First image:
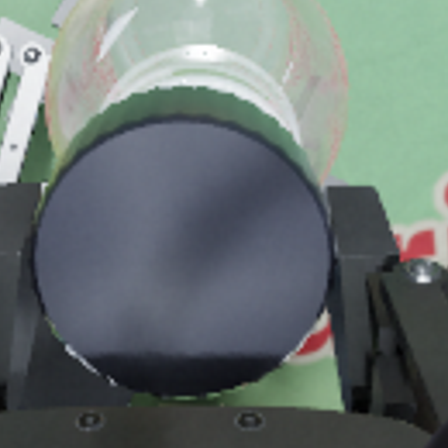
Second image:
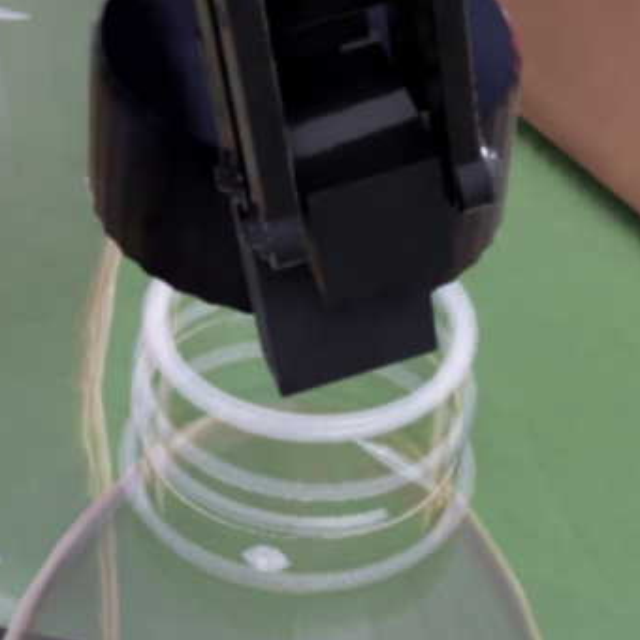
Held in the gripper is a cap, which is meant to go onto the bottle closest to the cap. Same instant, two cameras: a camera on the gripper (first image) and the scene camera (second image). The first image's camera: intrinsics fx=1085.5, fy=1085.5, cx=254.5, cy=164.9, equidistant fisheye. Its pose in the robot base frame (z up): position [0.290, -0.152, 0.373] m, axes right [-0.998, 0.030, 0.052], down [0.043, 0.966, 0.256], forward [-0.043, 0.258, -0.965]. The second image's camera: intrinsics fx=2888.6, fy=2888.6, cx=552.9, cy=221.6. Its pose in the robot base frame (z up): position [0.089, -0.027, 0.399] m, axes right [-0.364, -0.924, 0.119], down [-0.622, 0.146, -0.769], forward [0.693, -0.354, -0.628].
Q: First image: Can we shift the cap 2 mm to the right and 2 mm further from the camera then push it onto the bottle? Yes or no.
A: No. That move goes the wrong way. Shift the cap 2 mm to the right and 2 mm nearer to the camera. Then slide it straight on.
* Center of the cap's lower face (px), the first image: (184, 221)
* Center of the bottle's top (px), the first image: (196, 180)
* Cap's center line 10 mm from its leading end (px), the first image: (183, 245)
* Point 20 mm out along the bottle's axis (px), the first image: (196, 218)
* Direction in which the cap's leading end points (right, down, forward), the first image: [-0.05, -0.27, 0.96]
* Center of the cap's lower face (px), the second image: (299, 182)
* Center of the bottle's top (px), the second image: (311, 313)
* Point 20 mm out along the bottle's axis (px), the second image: (325, 156)
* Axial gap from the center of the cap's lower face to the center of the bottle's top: 16 mm
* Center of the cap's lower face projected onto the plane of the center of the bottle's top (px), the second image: (289, 303)
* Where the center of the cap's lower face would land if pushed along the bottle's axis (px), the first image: (185, 191)
